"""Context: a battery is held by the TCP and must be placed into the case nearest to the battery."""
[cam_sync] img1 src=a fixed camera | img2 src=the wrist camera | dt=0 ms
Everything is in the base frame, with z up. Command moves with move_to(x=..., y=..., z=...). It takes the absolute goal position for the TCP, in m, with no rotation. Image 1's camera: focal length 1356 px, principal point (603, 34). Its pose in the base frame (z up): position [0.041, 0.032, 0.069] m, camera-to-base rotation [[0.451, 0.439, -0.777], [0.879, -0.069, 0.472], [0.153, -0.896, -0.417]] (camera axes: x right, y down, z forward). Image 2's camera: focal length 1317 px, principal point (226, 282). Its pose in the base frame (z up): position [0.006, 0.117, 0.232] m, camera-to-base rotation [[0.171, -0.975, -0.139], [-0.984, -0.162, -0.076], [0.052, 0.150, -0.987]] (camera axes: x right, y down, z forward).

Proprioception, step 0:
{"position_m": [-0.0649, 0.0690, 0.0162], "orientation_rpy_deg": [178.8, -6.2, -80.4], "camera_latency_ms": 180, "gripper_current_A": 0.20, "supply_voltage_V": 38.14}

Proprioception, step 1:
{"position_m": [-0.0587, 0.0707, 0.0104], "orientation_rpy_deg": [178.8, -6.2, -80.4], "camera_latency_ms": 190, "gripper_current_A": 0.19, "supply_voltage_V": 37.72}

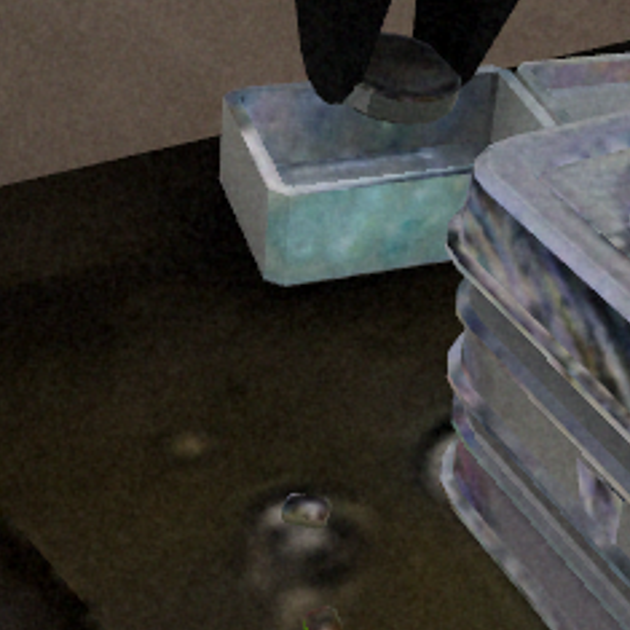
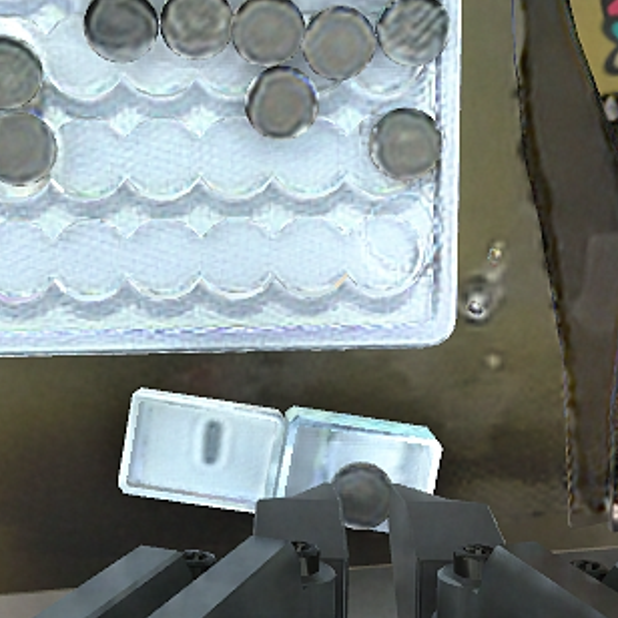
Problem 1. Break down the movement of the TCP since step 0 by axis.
[0.0062, 0.0017, -0.0058]

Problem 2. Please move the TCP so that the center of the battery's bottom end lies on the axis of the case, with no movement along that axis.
move_to(x=-0.0565, y=0.0713, z=0.0104)
